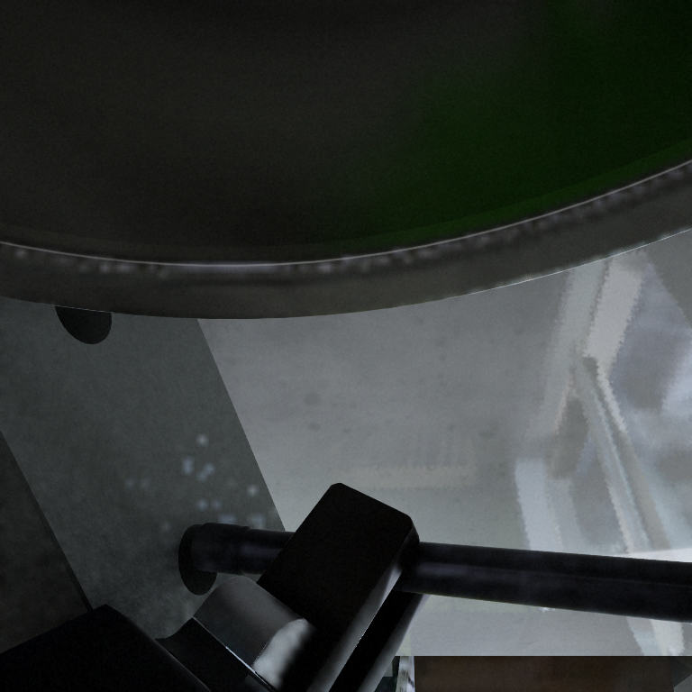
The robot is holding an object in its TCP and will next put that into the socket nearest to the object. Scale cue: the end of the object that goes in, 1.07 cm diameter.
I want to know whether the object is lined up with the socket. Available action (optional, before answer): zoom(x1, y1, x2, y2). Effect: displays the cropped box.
zoom(110, 510, 260, 660)
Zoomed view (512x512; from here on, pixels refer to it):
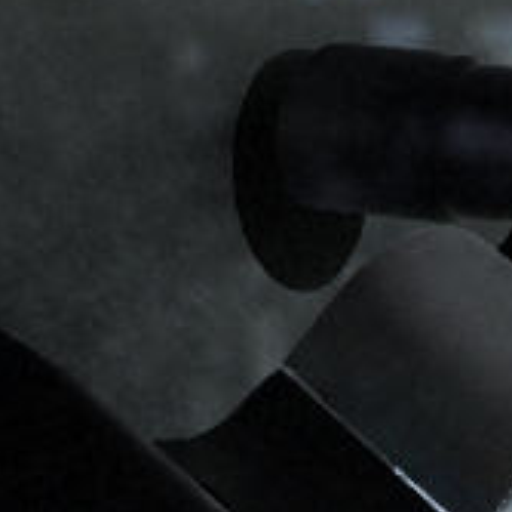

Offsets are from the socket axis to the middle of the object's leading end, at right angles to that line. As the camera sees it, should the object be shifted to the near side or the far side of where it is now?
the far side

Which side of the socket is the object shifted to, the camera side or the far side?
The camera side, 1.6 mm.

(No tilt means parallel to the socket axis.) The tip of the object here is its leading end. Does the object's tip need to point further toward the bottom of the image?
Yes

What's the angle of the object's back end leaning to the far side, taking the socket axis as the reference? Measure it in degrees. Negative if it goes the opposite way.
-1

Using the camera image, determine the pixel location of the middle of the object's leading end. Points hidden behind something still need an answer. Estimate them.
[321, 123]

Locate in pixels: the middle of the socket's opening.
[304, 167]

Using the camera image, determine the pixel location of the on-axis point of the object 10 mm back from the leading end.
[445, 136]

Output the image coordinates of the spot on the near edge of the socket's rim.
[232, 181]

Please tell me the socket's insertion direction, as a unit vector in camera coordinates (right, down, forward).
[-0.92, 0.26, 0.30]

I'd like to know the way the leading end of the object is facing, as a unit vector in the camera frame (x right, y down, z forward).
[-0.93, 0.04, 0.37]

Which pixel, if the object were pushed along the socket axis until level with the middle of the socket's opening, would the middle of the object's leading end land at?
[286, 129]
